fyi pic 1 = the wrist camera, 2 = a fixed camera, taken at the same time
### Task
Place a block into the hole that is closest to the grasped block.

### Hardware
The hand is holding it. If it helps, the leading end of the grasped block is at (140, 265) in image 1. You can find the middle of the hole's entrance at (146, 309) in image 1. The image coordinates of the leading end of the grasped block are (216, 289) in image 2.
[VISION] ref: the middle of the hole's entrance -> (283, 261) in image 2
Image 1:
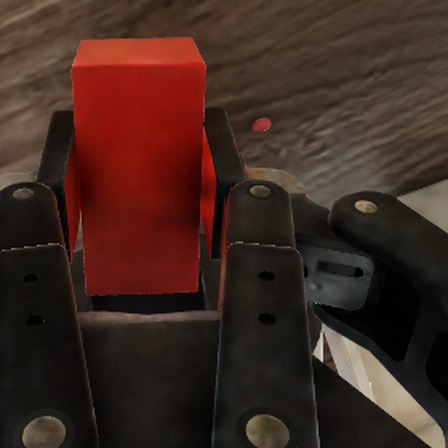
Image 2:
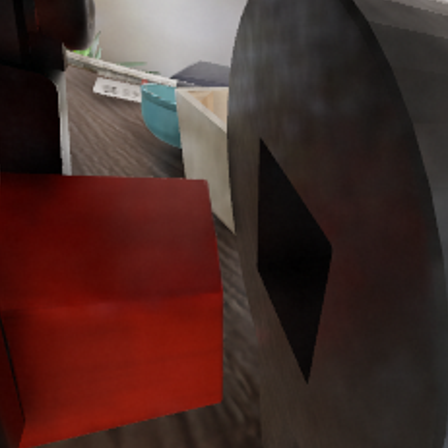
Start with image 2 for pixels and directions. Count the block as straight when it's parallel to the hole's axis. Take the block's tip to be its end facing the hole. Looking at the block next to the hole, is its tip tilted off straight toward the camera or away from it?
Its tip is tilted off toward the camera.

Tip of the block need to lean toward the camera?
No

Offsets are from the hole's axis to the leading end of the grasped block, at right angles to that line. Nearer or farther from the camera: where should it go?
nearer
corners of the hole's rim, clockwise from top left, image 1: (88, 284), (201, 269), (218, 339), (82, 356)
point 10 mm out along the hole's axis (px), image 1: (142, 278)
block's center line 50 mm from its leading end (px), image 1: (137, 90)
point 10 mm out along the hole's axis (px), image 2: (227, 270)
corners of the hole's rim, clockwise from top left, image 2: (259, 133), (333, 247), (307, 386), (256, 268)
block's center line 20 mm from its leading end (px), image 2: (69, 303)
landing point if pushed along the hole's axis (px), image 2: (282, 276)
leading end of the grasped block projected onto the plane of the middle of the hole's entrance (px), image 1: (146, 301)
